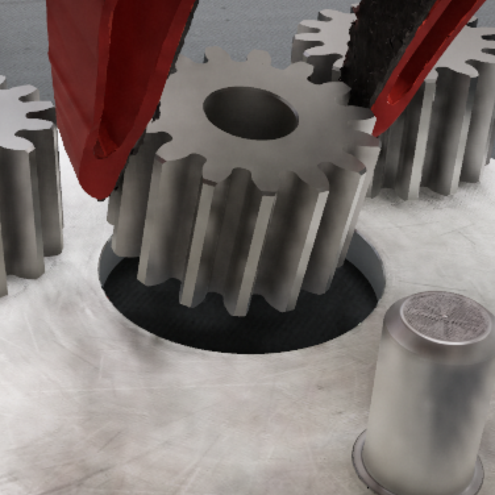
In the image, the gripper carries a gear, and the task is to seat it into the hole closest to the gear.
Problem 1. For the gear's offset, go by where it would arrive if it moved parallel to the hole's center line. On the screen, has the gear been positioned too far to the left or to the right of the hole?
It has been positioned too far to the left.
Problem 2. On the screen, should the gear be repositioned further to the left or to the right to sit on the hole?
It should be repositioned further to the right.
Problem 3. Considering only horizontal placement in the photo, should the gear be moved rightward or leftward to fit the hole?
It should be moved rightward.
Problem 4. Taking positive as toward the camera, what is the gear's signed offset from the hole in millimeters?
-1.5 mm
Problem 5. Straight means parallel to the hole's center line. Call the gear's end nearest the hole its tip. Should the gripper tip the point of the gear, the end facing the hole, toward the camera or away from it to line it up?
Toward the camera
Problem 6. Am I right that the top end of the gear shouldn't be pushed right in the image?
Yes
